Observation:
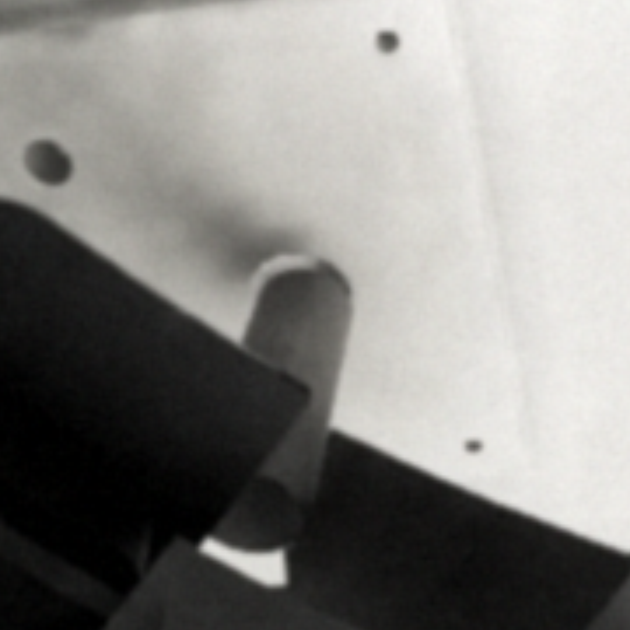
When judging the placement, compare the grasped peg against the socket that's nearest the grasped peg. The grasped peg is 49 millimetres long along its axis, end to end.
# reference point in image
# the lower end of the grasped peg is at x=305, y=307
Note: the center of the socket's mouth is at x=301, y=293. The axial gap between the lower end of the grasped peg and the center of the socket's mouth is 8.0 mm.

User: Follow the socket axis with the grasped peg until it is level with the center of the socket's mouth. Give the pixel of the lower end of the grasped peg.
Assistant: x=310, y=278
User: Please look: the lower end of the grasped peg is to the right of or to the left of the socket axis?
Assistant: Right
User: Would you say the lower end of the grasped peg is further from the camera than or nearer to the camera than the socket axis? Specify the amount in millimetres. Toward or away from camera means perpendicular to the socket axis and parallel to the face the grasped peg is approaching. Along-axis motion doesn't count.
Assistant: 3.8 mm nearer
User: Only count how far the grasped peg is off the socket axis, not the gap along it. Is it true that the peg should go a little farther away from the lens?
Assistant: Yes
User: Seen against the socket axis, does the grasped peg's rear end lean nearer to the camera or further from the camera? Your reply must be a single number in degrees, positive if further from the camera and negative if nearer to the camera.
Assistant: -5
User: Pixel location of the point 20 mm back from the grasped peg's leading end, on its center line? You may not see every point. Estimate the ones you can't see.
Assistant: x=284, y=379
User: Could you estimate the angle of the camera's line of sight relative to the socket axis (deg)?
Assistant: 40
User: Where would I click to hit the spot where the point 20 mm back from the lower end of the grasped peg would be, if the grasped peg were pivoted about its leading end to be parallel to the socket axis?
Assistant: x=291, y=390
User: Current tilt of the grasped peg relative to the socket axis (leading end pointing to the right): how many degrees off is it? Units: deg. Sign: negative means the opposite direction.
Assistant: 4
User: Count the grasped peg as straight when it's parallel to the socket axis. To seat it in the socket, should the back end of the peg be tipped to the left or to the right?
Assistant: right
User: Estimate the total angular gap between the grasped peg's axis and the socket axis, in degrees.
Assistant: 7
